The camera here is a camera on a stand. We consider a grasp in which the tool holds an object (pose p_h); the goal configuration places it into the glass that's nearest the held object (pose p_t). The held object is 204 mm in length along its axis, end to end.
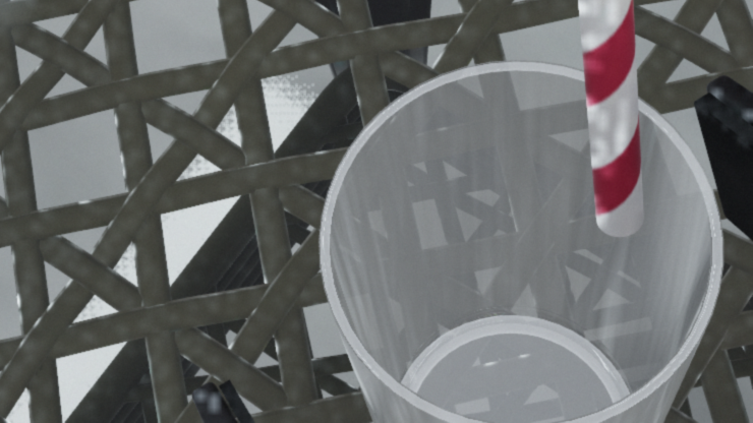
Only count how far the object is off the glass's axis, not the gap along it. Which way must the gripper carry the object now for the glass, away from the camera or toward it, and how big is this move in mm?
Toward the camera, 3.6 mm.
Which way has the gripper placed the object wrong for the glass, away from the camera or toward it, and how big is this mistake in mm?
Away from the camera, 3.6 mm.
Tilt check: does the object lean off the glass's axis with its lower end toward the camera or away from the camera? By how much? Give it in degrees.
15.1 degrees toward
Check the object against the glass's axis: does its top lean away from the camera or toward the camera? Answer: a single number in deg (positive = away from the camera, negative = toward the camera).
15.1
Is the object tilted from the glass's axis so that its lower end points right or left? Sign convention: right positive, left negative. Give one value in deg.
6.8
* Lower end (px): (619, 218)
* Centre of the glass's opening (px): (517, 238)
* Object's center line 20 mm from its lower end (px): (614, 129)
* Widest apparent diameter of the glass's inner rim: 380 px
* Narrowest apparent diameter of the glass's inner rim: 349 px
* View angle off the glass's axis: 20.0 degrees
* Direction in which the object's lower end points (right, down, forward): [0.21, 0.63, 0.75]
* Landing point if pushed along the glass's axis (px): (618, 225)
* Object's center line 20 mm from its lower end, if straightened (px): (629, 164)
